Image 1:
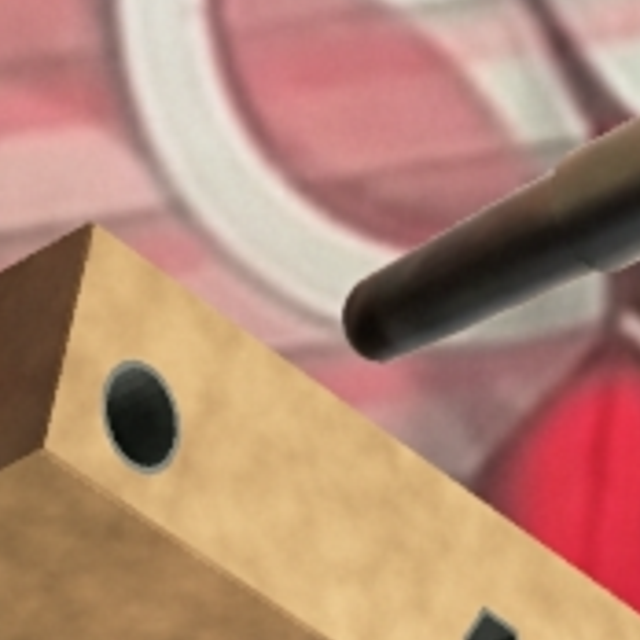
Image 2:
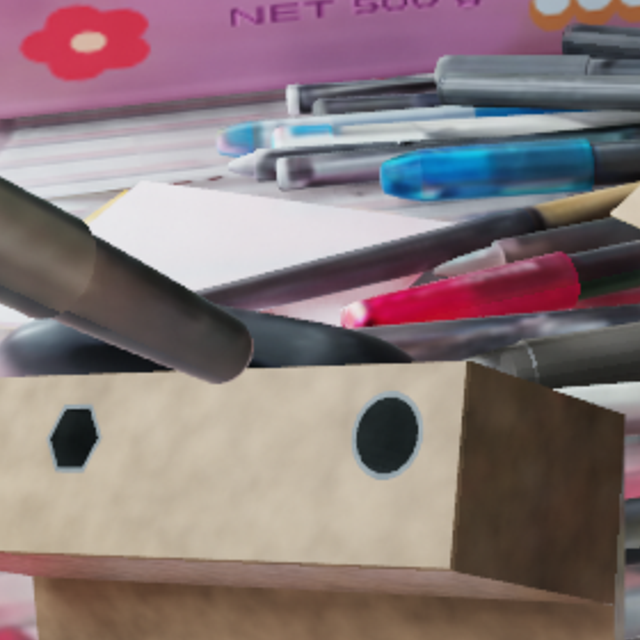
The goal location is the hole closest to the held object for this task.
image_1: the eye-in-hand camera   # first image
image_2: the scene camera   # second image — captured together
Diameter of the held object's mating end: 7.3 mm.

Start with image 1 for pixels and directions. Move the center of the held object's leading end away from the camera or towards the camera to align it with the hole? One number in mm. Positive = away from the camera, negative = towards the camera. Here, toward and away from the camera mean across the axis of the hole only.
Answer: 2.7
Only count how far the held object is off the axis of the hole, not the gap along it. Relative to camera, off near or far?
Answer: Near
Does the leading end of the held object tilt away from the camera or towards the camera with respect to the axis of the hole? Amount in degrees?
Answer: 7° away
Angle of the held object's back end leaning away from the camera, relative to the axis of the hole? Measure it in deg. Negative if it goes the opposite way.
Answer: -7
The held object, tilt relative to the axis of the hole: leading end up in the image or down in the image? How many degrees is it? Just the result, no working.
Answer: 1° up
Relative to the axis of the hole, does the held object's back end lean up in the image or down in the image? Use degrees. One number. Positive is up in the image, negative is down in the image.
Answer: -1
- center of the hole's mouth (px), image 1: [141, 416]
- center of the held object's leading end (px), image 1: [365, 326]
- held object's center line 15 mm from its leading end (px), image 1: [495, 260]
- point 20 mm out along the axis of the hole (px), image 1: [318, 323]
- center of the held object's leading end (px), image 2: [230, 354]
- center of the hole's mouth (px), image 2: [386, 435]
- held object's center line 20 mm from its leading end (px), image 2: [96, 288]
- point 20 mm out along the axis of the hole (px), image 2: [263, 400]
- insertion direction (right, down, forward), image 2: [0.60, 0.29, 0.75]
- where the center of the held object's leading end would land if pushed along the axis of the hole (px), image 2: [394, 404]
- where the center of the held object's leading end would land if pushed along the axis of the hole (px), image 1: [129, 449]
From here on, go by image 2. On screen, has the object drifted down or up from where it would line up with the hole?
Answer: Up
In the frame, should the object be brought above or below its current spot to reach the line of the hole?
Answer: Below
